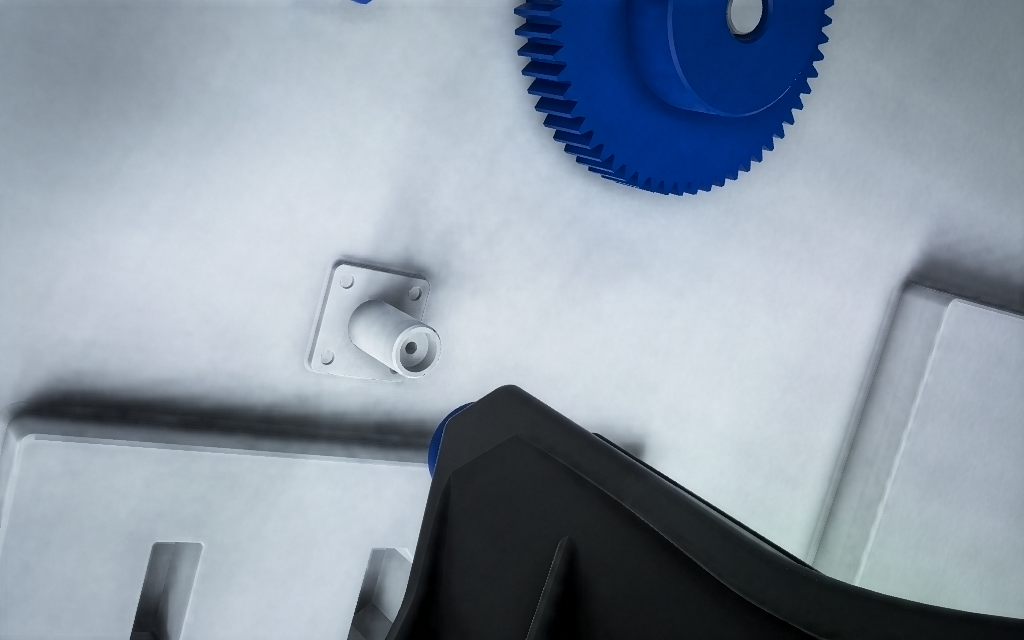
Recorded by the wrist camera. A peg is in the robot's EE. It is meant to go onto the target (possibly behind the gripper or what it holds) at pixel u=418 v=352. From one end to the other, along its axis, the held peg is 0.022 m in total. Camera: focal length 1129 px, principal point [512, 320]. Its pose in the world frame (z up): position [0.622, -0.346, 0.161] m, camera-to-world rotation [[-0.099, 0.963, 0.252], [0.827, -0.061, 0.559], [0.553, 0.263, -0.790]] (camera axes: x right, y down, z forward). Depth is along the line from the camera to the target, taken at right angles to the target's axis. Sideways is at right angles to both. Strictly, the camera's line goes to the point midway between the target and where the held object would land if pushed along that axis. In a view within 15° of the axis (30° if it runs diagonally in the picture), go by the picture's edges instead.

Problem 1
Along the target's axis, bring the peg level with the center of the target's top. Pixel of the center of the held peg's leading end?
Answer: [408, 407]
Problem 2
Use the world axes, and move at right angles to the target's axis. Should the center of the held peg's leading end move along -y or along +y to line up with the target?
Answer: +y
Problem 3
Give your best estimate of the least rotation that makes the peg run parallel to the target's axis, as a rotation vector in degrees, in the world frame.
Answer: [-4, 5, 0]
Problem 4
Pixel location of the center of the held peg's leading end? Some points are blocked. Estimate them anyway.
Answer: [473, 450]
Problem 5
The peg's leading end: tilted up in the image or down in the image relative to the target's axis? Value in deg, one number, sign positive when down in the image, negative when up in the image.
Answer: 2
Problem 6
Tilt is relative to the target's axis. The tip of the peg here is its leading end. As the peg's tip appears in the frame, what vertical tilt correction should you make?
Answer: Tip tilted up
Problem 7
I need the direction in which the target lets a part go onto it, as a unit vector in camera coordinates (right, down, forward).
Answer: [-0.55, -0.26, 0.79]
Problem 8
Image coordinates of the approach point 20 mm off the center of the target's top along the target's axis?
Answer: [491, 394]
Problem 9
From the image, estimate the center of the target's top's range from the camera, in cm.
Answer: 16.7 cm
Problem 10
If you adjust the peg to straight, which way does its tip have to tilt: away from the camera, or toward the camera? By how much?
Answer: Toward the camera, 6 degrees
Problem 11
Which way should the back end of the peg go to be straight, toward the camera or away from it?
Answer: Away from the camera, by 6°.
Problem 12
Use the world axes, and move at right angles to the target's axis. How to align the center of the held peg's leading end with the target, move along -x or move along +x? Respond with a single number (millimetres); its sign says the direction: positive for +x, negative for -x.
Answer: -9
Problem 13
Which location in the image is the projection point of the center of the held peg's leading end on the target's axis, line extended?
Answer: [484, 390]
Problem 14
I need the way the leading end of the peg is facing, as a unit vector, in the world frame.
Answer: [0.09, 0.07, -0.99]
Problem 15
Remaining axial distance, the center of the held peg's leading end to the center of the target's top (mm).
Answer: 18 mm
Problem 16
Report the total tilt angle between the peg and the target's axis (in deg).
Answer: 6 degrees
